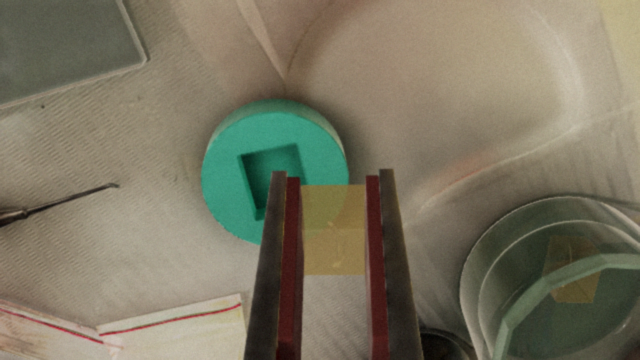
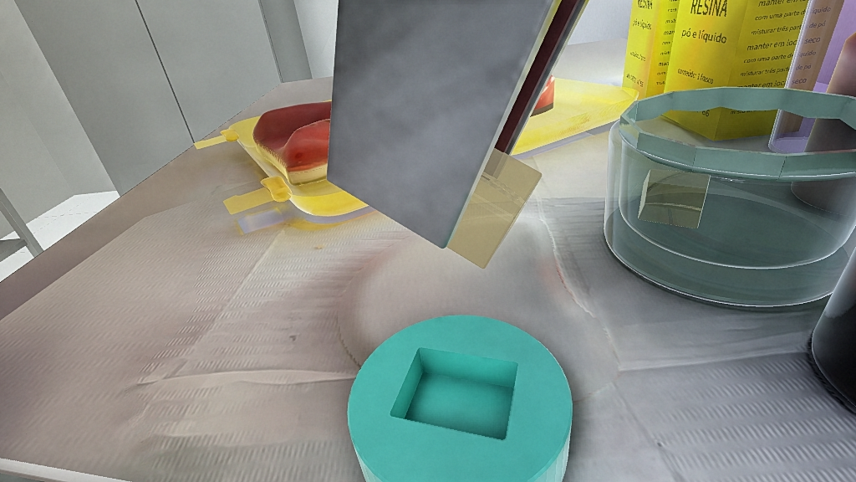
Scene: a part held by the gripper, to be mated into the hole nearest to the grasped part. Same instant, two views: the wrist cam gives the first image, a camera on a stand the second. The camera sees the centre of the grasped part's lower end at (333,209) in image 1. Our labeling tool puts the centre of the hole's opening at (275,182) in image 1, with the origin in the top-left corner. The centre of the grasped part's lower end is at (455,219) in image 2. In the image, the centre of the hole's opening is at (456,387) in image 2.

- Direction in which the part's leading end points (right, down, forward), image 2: [-0.26, 0.65, 0.71]
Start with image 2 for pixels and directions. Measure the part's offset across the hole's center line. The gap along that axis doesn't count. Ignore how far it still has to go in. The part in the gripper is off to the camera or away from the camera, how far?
Away from the camera, 16.2 mm.
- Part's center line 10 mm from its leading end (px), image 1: (333,240)
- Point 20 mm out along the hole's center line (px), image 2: (448,314)
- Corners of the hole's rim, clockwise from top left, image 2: (418,347), (518,362), (505,440), (388,415)
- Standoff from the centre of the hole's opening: 30.5 mm
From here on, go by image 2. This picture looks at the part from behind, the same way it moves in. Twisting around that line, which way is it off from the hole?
Clockwise.
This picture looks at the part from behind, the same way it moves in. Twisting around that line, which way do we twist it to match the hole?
Counterclockwise.
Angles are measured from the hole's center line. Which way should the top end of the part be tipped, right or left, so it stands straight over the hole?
It should be tipped left.
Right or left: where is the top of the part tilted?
right
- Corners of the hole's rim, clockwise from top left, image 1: (236,155), (296,142), (313,208), (255,221)
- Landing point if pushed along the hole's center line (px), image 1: (326,165)
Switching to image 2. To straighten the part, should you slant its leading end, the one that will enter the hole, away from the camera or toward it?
toward
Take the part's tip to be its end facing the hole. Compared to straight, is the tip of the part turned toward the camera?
No
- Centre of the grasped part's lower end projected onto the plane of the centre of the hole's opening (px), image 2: (465,331)
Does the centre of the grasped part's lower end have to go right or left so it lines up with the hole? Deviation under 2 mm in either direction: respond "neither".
Left
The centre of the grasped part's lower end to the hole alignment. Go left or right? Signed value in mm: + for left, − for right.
3.1
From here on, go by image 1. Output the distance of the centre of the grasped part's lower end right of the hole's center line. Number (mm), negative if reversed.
15.9
